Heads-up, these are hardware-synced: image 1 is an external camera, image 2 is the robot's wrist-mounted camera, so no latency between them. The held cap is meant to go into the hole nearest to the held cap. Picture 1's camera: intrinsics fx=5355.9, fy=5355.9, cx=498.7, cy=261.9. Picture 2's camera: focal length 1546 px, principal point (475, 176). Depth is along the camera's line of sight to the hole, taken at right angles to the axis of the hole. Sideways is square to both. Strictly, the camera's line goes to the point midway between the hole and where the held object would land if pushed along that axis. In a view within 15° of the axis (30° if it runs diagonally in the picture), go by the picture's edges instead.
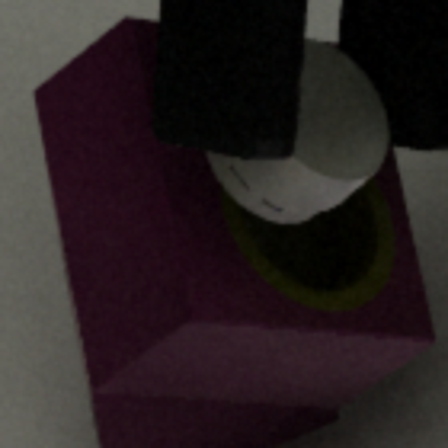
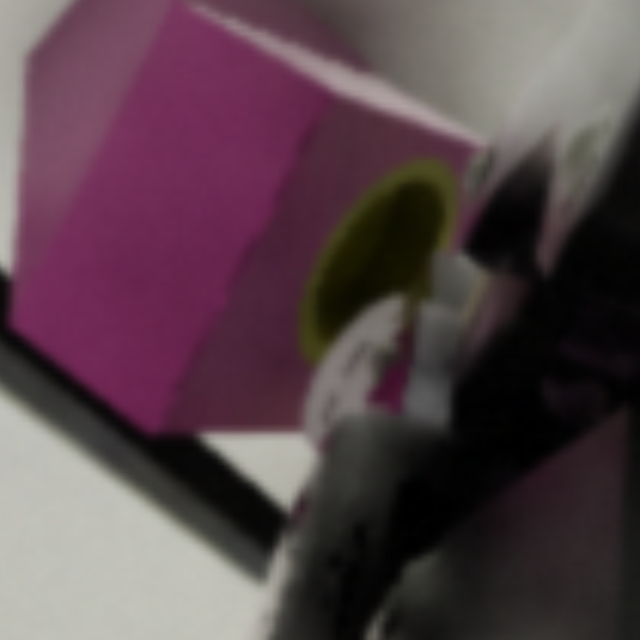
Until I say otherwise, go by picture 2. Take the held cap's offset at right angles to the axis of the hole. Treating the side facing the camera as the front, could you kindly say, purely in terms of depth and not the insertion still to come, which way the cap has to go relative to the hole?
Toward the back

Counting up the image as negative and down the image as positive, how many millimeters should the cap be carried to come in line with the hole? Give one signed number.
-11.7 mm

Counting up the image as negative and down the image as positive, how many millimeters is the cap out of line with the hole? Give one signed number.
+11.7 mm
